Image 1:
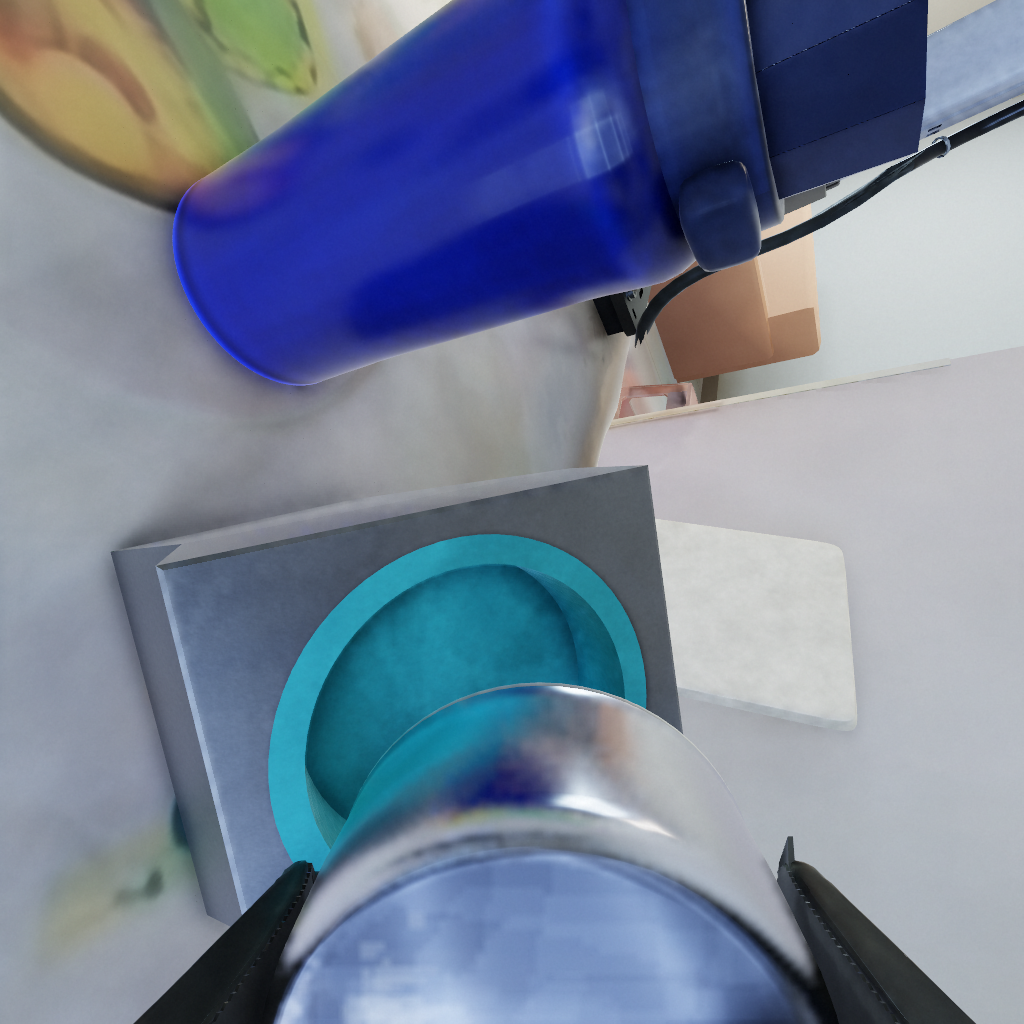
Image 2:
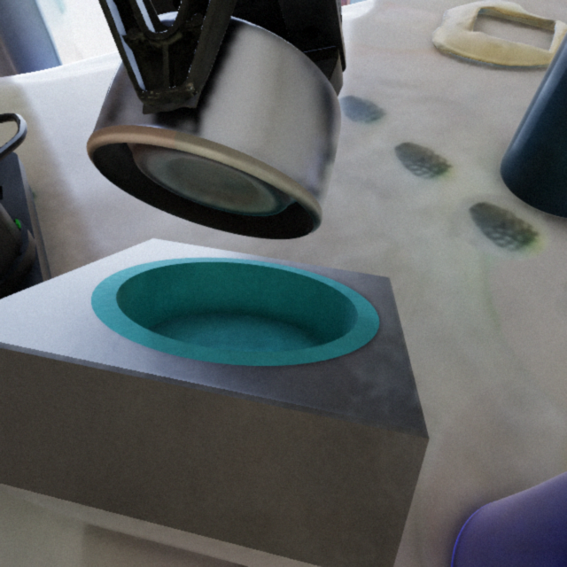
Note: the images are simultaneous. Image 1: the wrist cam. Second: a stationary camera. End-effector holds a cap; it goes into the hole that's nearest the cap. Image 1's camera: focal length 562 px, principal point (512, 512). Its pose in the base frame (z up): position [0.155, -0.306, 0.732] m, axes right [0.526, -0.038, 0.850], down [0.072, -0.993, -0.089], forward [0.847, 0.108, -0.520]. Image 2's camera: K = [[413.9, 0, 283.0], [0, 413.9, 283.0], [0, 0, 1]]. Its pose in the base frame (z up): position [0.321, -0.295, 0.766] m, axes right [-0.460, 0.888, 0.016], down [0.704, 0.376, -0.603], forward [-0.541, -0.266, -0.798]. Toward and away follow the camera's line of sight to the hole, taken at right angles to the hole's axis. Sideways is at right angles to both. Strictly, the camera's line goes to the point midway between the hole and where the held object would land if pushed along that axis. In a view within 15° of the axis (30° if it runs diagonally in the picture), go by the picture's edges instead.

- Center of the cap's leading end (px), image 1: (544, 875)
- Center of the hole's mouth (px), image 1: (484, 732)
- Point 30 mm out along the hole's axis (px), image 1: (550, 804)
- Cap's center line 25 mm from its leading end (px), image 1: (544, 1014)
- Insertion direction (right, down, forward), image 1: [-0.41, -0.05, 0.91]
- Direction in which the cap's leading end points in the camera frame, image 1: [0.05, -0.07, 1.00]
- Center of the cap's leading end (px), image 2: (207, 201)
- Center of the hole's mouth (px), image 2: (241, 295)
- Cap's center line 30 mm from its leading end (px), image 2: (233, 112)
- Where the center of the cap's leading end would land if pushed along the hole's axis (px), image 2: (201, 285)
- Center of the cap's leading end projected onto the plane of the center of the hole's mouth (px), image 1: (485, 795)
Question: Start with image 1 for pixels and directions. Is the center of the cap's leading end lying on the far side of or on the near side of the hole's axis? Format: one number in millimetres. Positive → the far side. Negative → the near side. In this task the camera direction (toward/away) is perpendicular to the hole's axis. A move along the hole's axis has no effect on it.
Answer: 11.7
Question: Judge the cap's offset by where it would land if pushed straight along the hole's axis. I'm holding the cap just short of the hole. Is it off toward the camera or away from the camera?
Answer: It's off away from the camera.
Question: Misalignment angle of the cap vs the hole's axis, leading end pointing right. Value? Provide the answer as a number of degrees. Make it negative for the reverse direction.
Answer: 22.7
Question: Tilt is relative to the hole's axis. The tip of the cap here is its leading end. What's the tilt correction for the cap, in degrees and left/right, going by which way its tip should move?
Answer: 22.7° left
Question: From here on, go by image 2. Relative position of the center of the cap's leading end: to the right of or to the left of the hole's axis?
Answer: Left
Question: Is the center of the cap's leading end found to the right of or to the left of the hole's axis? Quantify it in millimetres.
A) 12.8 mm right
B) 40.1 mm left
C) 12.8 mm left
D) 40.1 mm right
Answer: C
